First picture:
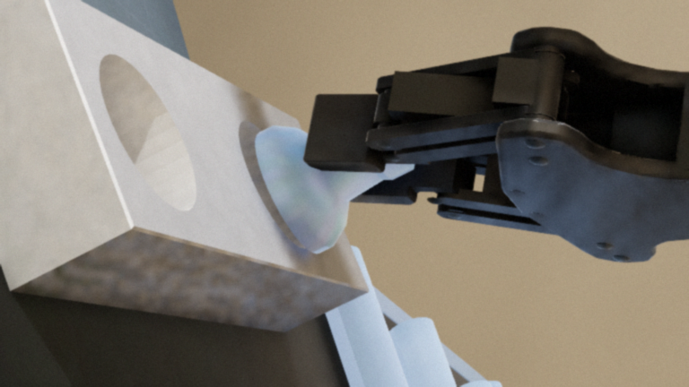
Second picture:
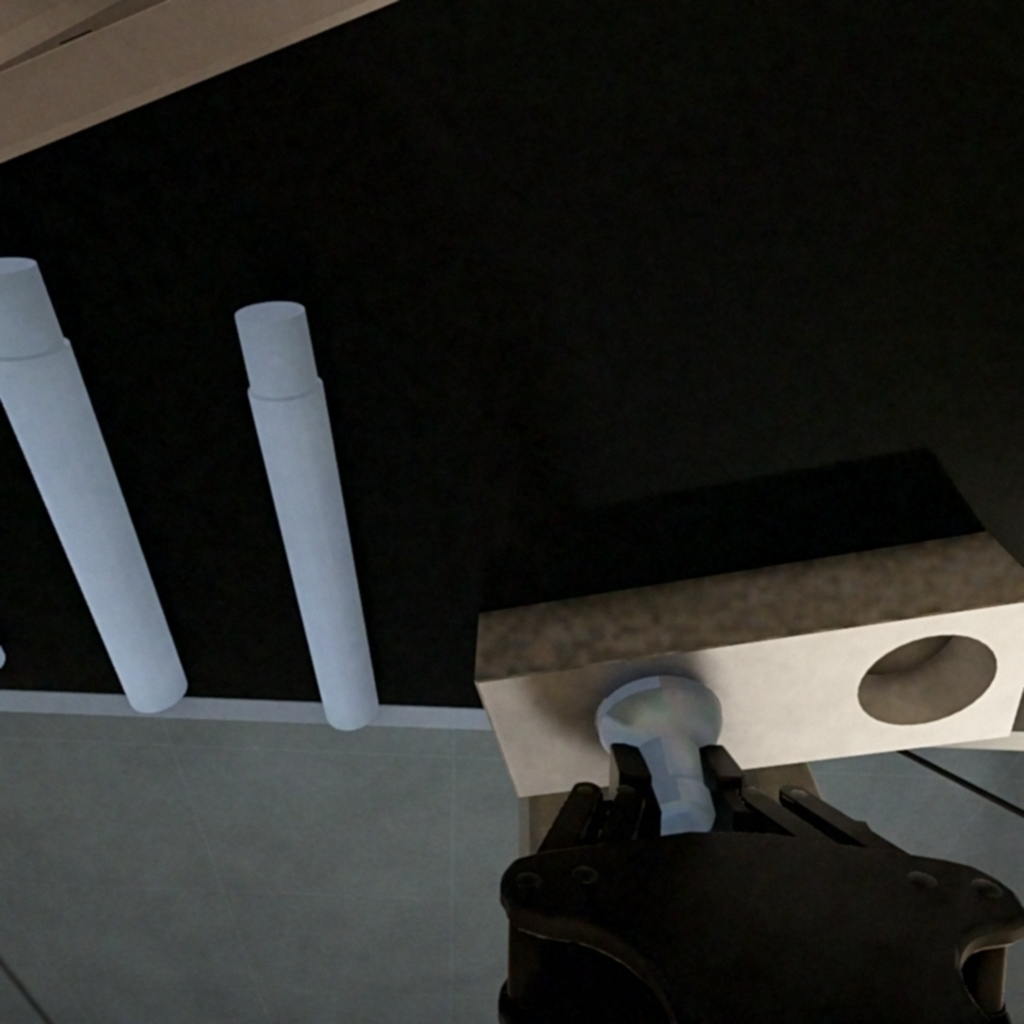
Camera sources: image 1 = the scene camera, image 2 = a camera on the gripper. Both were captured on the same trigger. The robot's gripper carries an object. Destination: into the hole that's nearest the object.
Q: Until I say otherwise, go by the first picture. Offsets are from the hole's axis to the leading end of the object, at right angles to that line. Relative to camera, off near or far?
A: Near
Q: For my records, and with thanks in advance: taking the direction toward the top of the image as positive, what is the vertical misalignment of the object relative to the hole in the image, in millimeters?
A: -4 mm
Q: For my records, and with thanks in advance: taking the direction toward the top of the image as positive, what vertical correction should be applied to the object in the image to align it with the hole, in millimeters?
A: +4 mm
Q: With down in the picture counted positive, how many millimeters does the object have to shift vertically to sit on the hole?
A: -4 mm
